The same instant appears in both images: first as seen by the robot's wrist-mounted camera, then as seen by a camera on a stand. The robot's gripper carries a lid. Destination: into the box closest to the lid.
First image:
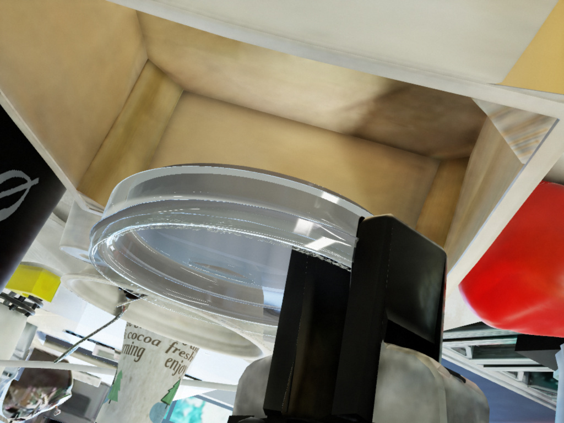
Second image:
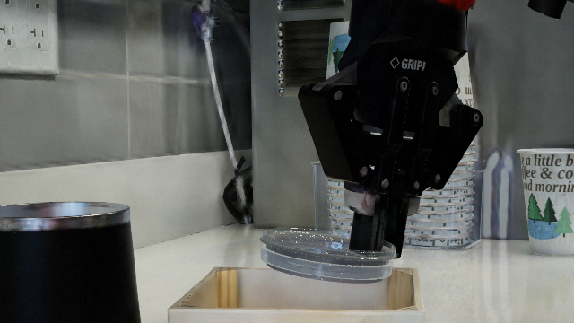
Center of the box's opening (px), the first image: [231, 179]
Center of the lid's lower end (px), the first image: [260, 230]
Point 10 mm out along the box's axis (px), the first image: [218, 213]
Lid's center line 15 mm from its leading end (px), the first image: [247, 285]
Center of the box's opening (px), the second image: [306, 287]
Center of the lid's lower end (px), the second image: [325, 270]
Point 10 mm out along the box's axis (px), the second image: [305, 270]
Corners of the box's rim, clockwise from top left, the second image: [175, 308], [220, 268], [412, 270], [416, 312]
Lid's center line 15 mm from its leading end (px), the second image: [328, 244]
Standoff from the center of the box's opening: 10 mm
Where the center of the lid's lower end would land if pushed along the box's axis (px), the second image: [325, 288]
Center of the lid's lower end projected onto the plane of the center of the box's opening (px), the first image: [273, 194]
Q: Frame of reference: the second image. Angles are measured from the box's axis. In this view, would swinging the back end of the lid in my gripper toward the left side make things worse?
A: No
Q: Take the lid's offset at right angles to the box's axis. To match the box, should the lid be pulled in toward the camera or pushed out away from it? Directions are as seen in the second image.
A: Pushed out
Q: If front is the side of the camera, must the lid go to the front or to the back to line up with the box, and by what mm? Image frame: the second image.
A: To the back, 3 mm.
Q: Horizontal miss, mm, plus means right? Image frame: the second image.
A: 11 mm
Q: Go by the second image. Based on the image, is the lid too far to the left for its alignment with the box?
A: No
